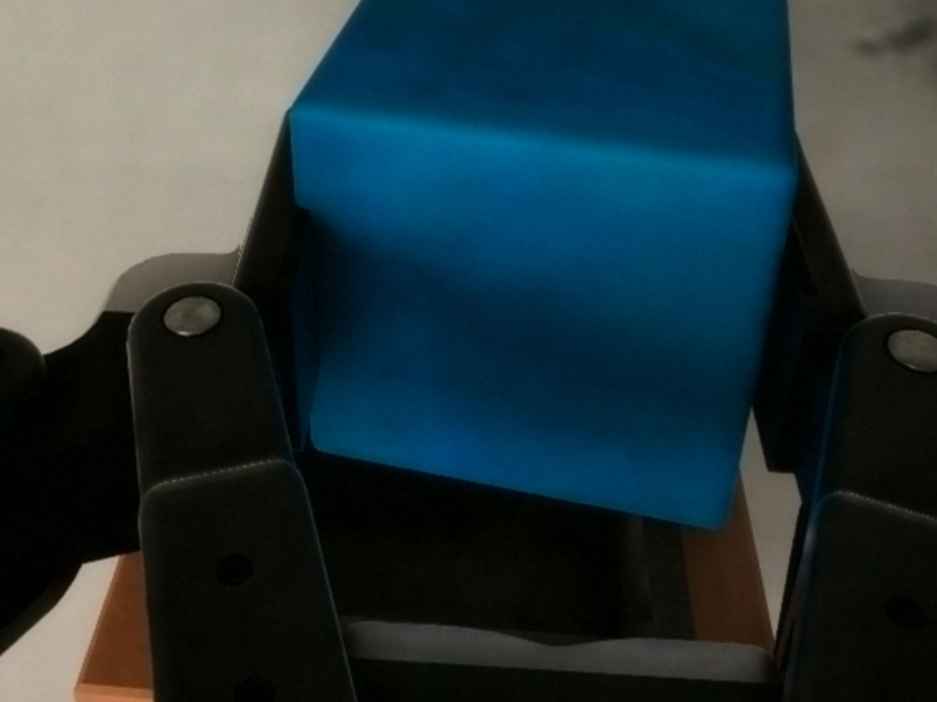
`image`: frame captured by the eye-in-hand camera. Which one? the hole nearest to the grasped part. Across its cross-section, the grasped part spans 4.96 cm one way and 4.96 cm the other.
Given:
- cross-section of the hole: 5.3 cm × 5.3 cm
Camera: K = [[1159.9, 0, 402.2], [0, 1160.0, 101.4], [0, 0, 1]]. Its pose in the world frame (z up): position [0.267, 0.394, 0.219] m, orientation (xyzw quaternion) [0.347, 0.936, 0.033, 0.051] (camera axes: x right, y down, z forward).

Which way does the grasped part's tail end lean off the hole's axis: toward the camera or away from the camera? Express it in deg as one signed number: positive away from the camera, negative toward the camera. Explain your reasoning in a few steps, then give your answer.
Leading end at (541, 351)
30 mm back along its center line: (554, 167)
If it were straight, that would be at (558, 169)
The difference has a component of 1.3 px away from the camera
At about 4.68 px/mm, that's 1.3 / 4.68 = 0.3 mm
Its tail end leans asin(0.3 / 30) = 1° that way, so its leading end points toward the camera
Final answer: 1

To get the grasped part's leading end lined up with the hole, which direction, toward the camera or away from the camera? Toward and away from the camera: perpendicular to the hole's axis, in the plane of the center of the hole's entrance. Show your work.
Leading end at (541, 351), hole at (445, 452)
Gap along the axis ≈ 16.6 mm
Pushed straight in, it lands at (533, 437)
Its miss has a component of 23.4 px away from the camera
Scale that way ≈ 5.46 px/mm
Offset = 23.4 / 5.46 = 4.3 mm
Final answer: toward

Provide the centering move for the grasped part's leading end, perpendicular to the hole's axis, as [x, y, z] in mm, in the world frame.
[10.1, -7.2, 3.5]

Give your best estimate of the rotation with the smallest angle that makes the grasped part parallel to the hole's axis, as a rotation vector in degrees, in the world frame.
[-1, 0, -1]

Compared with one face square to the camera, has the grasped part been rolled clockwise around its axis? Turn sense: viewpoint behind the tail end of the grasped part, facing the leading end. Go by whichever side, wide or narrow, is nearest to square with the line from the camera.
yes

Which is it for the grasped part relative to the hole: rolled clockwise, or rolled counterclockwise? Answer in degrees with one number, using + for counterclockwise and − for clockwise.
-10

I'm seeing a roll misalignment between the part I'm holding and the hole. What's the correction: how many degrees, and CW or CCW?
10° CCW

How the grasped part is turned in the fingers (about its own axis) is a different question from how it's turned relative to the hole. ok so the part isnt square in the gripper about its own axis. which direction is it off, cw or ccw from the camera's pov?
cw

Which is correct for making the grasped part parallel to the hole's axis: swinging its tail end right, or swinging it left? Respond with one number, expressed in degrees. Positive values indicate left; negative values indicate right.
-1
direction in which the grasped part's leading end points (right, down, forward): [0.01, 0.86, 0.51]
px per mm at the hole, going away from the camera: 5.6
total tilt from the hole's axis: 1 deg
